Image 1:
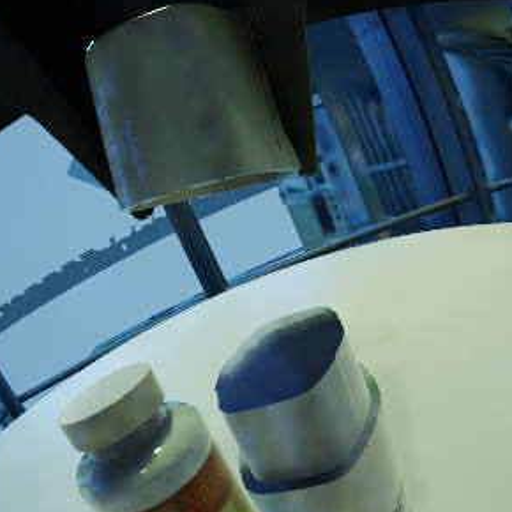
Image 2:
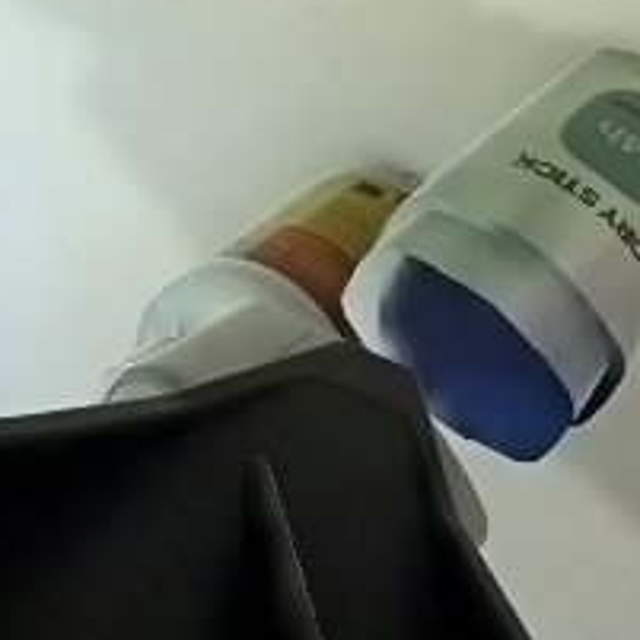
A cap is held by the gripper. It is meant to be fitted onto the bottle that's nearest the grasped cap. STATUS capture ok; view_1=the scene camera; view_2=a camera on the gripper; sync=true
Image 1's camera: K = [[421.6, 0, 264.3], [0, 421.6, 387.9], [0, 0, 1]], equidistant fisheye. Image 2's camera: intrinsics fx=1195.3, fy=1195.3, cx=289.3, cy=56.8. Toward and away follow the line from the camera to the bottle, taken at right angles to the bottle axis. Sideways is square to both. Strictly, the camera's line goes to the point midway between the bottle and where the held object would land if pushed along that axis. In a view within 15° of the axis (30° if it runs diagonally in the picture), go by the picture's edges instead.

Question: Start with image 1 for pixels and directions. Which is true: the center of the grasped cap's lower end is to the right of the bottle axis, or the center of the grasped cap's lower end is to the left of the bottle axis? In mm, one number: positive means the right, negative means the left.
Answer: 1.8
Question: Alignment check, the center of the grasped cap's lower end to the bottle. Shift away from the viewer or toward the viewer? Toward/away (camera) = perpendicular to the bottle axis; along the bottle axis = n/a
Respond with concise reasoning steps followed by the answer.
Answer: Image 1: leading end at x=222, y=187, bottle at x=280, y=349
Image 2: leading end at x=333, y=449, bottle at x=452, y=355
Let g be the gap along the axis, d the offset away from image 1's camera, and s the offset to the right in image 1
s ≈ 1.8 mm
In image 1 it looks 30.9 mm out along the axis: 0.94 g + 0.35 d = 30.9
In image 2 it looks -3.2 mm across the axis (right is positive): -0.93 d - 0.37 s = -3.2
Solving: g = 31.9 mm, d = 2.7 mm
Final answer: Toward
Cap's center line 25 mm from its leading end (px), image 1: x=191, y=63
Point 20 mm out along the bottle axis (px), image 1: x=239, y=252
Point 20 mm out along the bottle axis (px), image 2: x=390, y=422
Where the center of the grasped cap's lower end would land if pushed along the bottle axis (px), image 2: x=439, y=337
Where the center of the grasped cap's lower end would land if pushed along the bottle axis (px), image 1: x=287, y=341
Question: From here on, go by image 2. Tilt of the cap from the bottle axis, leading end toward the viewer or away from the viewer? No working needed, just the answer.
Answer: Away
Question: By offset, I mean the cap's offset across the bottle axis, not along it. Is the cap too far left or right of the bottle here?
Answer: left
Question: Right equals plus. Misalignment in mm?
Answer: -3.2 mm
